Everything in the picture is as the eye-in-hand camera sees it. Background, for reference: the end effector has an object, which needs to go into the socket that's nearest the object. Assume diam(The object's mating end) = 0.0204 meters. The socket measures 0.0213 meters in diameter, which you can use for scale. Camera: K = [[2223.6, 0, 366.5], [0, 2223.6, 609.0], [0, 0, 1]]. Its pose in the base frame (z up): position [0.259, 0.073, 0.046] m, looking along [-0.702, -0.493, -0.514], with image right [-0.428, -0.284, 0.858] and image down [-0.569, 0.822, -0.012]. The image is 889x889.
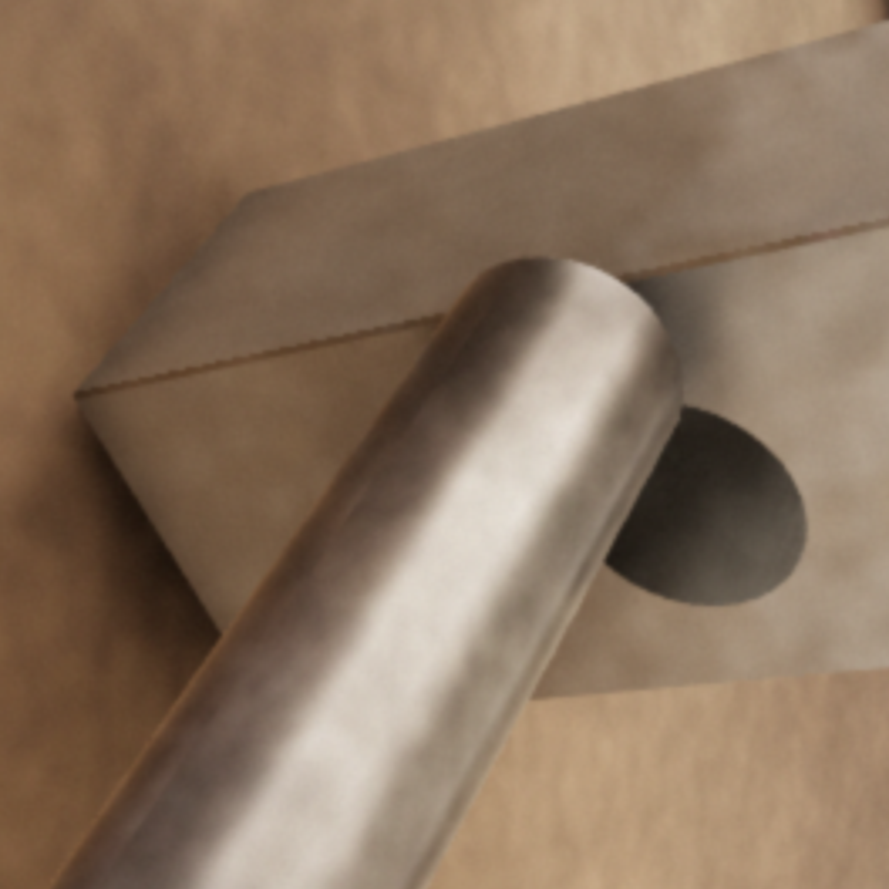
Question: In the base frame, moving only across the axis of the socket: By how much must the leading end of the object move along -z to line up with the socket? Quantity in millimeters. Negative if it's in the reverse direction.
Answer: -5
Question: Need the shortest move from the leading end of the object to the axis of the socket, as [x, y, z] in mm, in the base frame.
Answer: [-15.0, 4.1, 5.3]
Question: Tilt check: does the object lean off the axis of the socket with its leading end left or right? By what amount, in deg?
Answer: right, 1.3°
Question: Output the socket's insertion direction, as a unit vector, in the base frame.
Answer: [-0.26, -0.97, 0.00]
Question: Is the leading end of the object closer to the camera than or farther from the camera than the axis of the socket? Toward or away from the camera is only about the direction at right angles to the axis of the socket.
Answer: closer
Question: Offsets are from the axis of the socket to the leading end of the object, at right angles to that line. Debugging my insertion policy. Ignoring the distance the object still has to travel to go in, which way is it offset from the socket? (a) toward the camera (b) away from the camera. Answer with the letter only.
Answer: a
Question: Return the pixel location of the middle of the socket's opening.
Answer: [682, 507]
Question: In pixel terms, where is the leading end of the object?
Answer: [566, 362]
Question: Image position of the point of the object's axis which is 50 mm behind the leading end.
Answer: [302, 789]
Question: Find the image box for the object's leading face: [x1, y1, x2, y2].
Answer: [452, 252, 686, 466]
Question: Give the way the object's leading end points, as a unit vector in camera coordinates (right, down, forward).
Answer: [0.40, -0.63, 0.67]
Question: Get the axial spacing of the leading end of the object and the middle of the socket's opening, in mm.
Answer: 1 mm
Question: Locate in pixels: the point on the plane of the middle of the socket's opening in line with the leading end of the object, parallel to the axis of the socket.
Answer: [570, 356]
